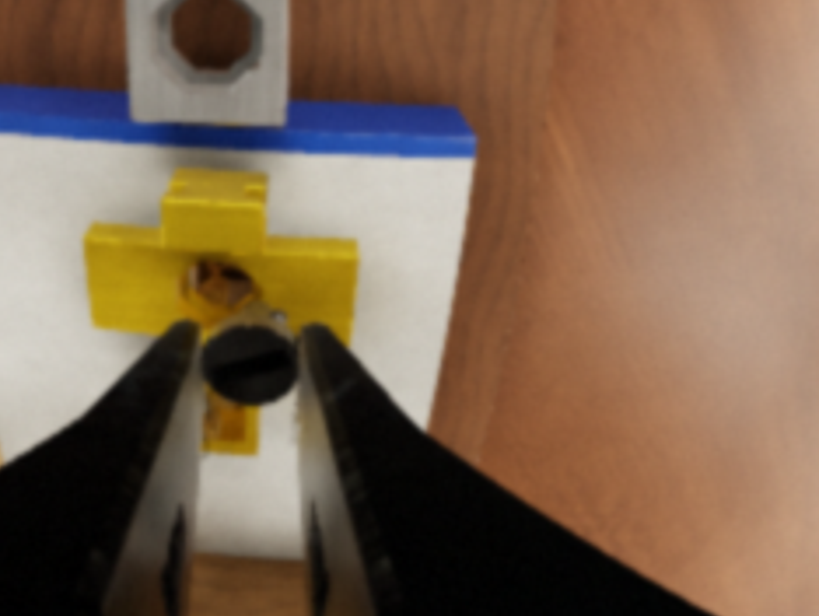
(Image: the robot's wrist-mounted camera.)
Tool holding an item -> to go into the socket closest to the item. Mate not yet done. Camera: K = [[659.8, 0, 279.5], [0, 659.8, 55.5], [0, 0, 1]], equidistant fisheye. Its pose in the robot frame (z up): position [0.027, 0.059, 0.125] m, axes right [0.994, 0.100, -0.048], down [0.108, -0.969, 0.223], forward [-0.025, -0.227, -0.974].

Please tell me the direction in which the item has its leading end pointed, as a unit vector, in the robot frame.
[-0.01, -0.15, -0.99]

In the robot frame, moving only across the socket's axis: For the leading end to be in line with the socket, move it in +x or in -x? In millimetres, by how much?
-x, 7.3 mm

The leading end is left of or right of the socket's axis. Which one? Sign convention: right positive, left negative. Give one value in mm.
7.3

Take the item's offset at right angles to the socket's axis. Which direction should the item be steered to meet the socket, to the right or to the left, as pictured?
It should be steered to the left.

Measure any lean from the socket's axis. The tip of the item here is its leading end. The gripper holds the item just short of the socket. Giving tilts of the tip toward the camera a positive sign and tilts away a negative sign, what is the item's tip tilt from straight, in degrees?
-8.6°

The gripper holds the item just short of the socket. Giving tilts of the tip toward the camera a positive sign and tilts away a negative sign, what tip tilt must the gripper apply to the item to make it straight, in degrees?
+8.6°

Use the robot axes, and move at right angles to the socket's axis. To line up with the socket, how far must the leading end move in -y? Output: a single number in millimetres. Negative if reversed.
0.3

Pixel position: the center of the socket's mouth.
(217, 297)

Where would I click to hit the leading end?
(257, 312)

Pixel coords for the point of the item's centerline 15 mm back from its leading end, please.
(251, 356)

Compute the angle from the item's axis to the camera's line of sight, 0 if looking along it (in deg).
26.9 deg

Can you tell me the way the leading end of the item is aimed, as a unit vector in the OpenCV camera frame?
[0.03, -0.08, 1.00]

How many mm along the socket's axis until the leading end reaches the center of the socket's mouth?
3.5 mm

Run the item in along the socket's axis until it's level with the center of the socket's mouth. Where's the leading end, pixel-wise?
(259, 301)

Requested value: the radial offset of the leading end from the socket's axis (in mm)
7.3 mm
